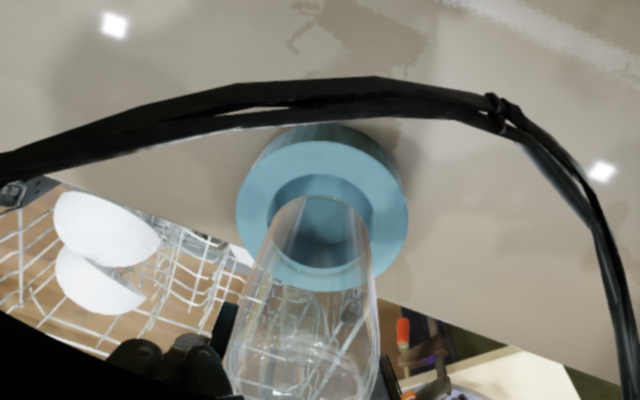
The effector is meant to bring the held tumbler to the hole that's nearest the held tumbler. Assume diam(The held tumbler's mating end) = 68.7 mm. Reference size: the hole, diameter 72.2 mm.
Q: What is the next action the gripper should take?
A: Tilt the held tumbler's rear end 3 degrees closer to the camera, pivoting on its leading end. Shift the held tumbler 8.2 mm closer to the camera. Then slide it straight in.
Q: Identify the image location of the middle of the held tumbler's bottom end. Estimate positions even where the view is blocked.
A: (319, 237)
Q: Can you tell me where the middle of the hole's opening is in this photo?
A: (320, 224)
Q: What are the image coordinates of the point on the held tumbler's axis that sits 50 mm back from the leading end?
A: (311, 289)
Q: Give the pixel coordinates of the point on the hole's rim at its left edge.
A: (266, 215)
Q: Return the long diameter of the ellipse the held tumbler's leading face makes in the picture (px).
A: 99 px
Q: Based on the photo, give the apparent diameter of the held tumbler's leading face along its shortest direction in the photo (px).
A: 81 px
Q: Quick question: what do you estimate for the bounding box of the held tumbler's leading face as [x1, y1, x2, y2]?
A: [270, 194, 368, 275]
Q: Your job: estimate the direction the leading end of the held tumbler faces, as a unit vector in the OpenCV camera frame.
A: [0.08, -0.49, 0.87]
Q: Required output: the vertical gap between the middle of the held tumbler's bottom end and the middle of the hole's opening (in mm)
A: 3.6 mm
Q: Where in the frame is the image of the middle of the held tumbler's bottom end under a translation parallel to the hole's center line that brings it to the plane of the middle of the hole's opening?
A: (319, 234)
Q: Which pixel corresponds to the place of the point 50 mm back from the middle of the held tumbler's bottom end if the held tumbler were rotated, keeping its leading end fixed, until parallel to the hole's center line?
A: (311, 285)
